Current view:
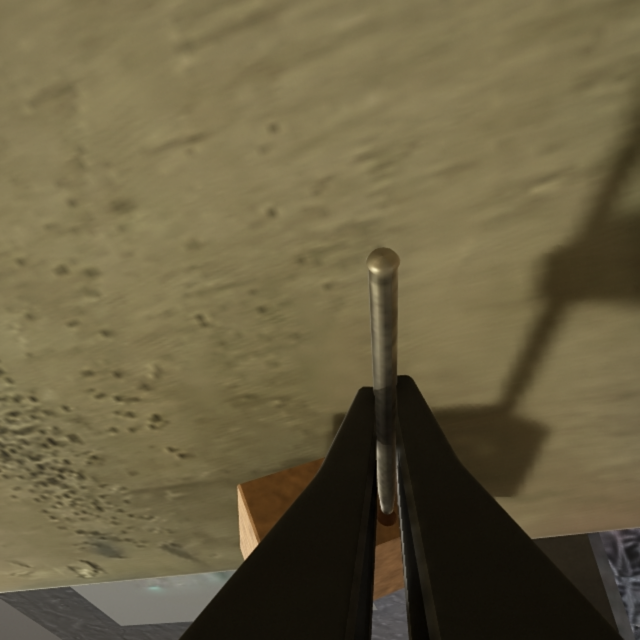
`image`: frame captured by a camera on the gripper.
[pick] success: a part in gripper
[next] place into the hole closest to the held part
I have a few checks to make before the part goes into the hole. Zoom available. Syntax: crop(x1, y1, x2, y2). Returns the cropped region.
crop(300, 430, 440, 570)
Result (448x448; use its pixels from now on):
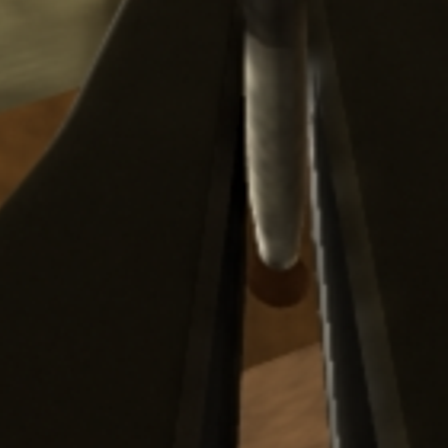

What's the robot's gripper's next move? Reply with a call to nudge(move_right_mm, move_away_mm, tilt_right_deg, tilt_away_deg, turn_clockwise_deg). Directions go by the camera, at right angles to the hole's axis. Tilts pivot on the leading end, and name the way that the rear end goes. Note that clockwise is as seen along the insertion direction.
nudge(0.4, 0.0, 6, 11, 0)

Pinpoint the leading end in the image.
(279, 252)

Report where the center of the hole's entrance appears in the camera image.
(277, 277)

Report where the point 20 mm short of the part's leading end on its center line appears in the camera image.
(277, 149)

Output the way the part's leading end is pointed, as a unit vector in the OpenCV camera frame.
[0.10, 0.65, 0.75]

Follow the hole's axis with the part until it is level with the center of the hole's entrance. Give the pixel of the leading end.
(272, 276)

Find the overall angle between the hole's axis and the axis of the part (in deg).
13
